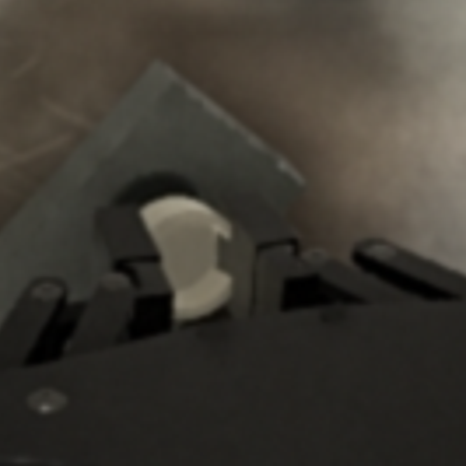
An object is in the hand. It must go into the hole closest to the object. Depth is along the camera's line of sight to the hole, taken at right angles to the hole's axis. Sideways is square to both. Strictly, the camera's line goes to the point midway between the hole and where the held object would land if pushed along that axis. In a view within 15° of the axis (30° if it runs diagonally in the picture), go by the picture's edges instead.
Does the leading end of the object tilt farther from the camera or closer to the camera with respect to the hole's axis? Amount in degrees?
farther, 9 deg
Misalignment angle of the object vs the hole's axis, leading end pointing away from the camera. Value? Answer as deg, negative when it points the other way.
9
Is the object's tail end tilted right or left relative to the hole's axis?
right
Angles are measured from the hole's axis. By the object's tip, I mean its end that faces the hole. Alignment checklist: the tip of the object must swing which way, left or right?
right
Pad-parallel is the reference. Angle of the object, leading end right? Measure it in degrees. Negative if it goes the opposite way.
0
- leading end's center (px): (170, 247)
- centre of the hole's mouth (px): (157, 219)
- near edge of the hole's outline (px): (138, 176)
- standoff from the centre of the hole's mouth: 14.5 mm
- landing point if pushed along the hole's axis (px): (157, 218)
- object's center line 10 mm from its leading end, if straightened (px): (180, 270)
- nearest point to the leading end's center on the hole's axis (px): (170, 249)
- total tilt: 11 deg
